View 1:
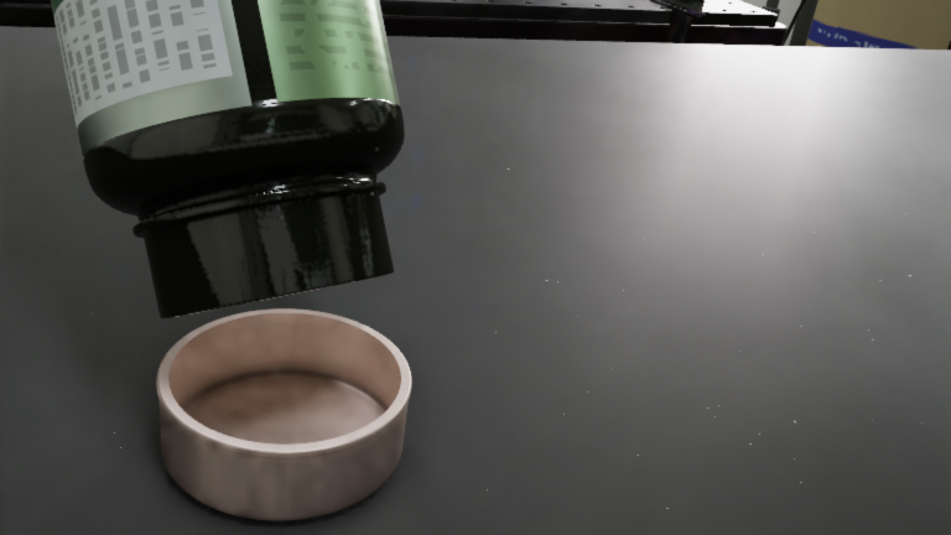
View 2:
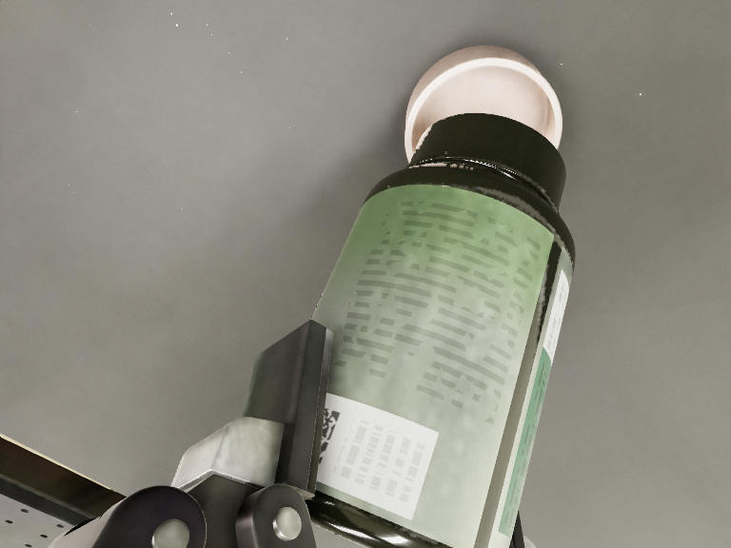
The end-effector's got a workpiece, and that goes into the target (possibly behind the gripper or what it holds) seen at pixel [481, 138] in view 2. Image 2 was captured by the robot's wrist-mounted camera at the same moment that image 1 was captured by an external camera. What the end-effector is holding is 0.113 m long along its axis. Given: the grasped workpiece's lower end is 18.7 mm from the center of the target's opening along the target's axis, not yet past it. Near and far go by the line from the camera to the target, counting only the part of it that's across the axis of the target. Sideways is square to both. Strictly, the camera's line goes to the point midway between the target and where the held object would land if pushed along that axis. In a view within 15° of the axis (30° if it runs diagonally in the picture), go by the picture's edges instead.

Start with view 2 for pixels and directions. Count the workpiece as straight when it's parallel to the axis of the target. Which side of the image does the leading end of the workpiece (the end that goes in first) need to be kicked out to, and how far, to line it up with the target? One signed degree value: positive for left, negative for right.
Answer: 27°
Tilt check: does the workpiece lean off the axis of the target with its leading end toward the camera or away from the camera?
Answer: toward
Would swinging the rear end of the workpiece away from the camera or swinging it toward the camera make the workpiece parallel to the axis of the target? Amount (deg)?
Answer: 18° toward
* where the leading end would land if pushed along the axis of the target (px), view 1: (279, 370)
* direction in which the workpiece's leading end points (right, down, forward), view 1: [0.19, 0.98, 0.02]
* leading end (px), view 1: (280, 295)
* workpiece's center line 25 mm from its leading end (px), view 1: (256, 176)
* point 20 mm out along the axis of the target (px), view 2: (489, 164)
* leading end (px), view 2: (488, 168)
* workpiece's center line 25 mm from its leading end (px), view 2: (466, 231)
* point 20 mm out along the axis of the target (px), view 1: (289, 292)
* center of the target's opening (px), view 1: (288, 373)
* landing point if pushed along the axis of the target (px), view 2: (481, 144)
